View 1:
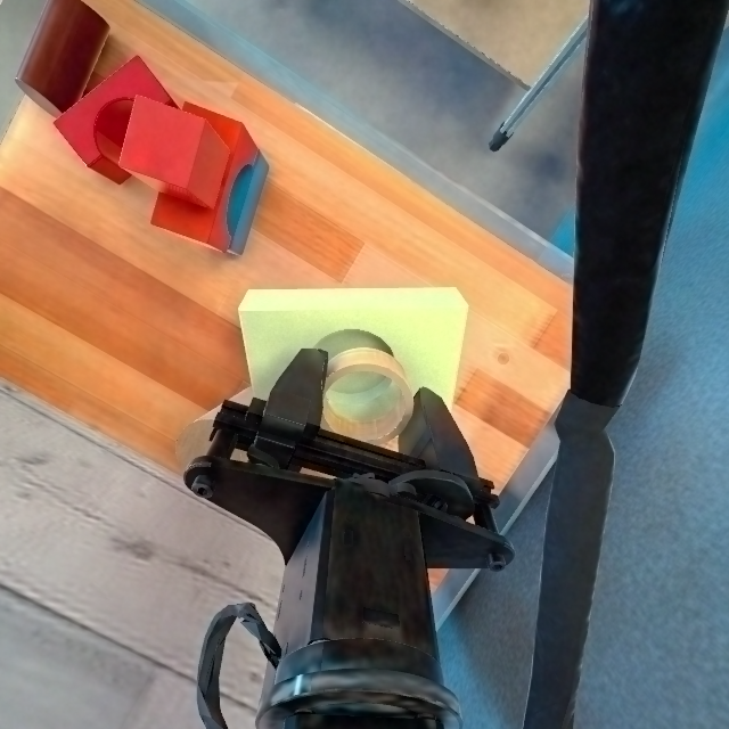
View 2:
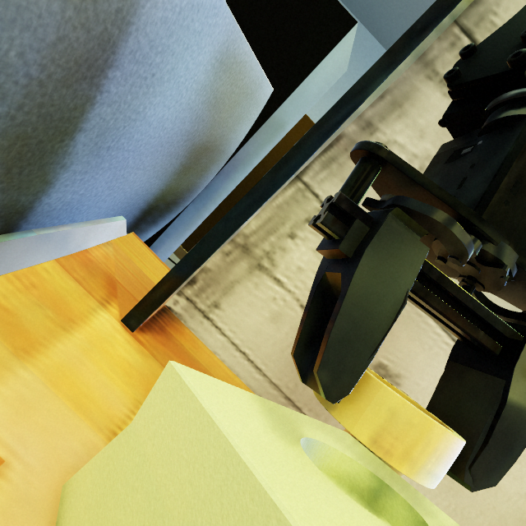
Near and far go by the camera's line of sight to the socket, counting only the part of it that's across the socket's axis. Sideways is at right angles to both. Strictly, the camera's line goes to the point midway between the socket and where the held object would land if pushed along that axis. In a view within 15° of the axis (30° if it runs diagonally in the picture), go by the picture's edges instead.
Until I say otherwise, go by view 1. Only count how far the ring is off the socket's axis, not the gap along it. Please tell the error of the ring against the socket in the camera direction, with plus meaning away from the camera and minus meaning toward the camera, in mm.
+2.6 mm
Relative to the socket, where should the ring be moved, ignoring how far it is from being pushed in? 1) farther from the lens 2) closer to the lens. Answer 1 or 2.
2
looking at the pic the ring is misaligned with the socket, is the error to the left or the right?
to the right
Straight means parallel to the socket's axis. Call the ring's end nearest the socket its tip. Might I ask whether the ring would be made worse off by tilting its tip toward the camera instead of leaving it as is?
No
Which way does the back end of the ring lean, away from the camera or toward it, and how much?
Toward the camera, 6 degrees.
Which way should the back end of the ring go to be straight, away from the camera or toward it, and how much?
Away from the camera, 6 degrees.
